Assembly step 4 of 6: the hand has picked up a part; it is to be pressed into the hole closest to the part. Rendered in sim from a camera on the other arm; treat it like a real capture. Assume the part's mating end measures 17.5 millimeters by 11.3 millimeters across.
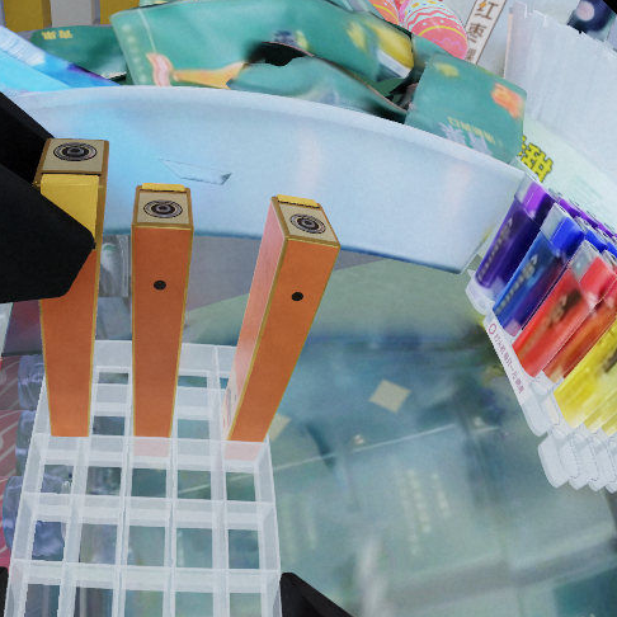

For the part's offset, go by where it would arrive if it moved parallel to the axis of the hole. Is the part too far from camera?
No
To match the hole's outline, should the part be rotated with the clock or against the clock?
with
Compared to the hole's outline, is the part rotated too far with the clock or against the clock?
against
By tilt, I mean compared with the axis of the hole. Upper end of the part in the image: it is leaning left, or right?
right
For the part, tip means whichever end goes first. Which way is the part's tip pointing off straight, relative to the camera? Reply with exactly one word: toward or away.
away
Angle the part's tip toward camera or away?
toward
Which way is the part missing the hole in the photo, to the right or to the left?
It's missing it to the right.
